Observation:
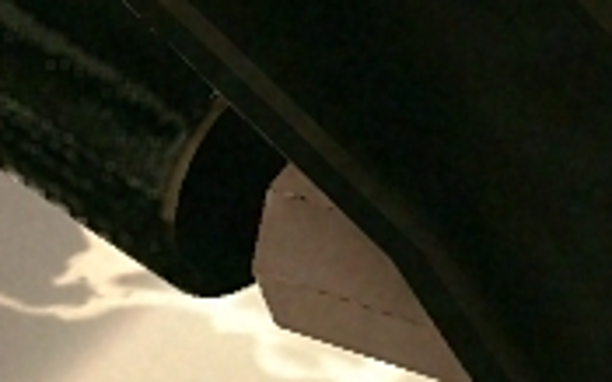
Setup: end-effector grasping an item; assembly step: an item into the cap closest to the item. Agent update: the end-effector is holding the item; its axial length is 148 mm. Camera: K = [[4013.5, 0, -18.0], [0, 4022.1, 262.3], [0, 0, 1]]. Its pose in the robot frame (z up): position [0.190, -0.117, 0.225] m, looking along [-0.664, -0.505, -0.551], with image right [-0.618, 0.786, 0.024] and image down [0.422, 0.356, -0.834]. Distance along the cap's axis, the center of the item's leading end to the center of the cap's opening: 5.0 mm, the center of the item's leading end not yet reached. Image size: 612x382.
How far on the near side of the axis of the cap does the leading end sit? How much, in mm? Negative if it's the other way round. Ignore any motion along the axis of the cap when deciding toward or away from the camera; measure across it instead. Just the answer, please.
-1

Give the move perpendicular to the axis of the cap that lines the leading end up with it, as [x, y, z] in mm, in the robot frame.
[0.4, 0.0, 1.6]

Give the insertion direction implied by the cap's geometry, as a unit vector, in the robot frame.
[-0.17, -0.98, 0.02]

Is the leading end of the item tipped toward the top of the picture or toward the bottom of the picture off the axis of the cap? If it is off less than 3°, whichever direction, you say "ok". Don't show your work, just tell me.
Down

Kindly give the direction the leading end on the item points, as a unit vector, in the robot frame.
[-0.08, -0.98, -0.17]

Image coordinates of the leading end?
[320, 229]

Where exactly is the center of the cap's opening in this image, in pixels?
[259, 175]

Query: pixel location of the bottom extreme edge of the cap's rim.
[197, 276]

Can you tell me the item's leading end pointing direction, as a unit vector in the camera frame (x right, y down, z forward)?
[-0.73, -0.25, 0.64]

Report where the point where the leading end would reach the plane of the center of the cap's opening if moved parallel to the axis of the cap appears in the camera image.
[262, 194]

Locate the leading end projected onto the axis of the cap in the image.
[317, 210]
